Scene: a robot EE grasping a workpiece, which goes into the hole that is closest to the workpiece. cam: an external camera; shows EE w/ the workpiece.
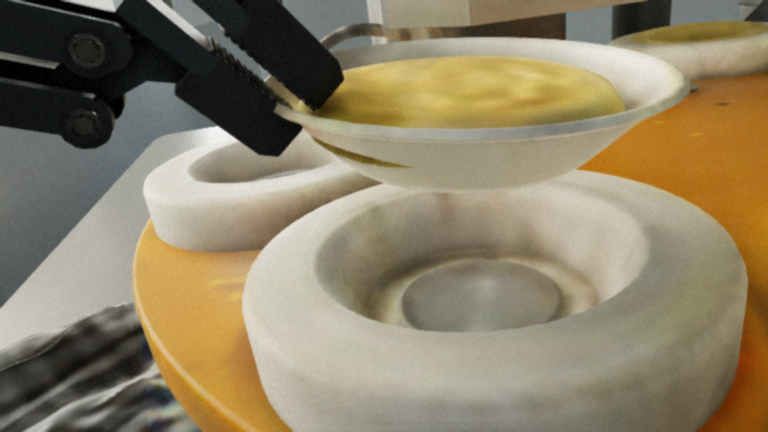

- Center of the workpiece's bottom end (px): [461, 145]
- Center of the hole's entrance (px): [470, 239]
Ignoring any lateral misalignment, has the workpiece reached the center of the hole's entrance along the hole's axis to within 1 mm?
No
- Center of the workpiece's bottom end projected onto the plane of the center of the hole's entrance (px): [469, 252]
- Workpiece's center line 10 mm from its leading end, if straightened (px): [458, 95]
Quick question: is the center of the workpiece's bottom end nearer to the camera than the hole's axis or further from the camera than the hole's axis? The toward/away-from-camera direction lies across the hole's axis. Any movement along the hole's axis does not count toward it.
Nearer
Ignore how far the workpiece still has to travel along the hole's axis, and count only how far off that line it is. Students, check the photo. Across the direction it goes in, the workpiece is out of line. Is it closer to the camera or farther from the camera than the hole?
Closer
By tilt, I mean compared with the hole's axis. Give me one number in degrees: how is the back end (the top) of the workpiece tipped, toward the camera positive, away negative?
+3°
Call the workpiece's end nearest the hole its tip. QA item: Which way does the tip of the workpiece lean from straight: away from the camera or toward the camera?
The tip leans 3° away from the camera.
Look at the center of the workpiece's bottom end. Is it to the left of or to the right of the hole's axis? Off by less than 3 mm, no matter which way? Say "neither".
neither
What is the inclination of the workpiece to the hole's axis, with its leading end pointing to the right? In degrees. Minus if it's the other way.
-5
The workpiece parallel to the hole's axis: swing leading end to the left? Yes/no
No
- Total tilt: 5°
